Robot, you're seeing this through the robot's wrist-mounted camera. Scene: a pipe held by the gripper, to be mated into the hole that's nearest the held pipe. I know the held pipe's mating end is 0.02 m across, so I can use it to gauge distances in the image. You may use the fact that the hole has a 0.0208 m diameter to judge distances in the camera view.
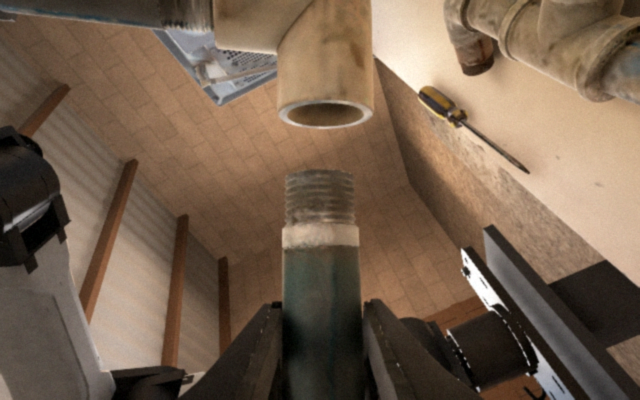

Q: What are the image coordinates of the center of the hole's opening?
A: [325, 116]

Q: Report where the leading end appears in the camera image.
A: [319, 178]

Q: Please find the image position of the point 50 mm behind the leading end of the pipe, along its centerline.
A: [323, 364]

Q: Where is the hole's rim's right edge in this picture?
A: [362, 115]

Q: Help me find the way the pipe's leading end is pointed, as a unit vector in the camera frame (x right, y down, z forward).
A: [-0.02, -0.98, 0.19]

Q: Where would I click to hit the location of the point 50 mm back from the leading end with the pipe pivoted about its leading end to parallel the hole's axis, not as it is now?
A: [321, 357]

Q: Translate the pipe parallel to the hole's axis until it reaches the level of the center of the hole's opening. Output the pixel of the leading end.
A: [319, 117]

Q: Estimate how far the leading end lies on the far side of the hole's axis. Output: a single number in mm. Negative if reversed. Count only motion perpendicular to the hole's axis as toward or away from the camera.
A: 1.6

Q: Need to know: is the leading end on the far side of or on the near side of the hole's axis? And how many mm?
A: far side, 1.6 mm

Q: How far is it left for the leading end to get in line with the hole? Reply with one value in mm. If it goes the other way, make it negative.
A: -1.8

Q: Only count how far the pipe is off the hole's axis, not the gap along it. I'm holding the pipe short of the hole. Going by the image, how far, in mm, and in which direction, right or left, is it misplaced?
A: 1.8 mm, left

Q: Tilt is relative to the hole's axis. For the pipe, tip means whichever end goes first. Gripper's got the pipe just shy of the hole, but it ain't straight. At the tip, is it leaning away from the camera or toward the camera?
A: Away

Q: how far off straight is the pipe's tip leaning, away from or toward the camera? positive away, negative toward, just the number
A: +7°
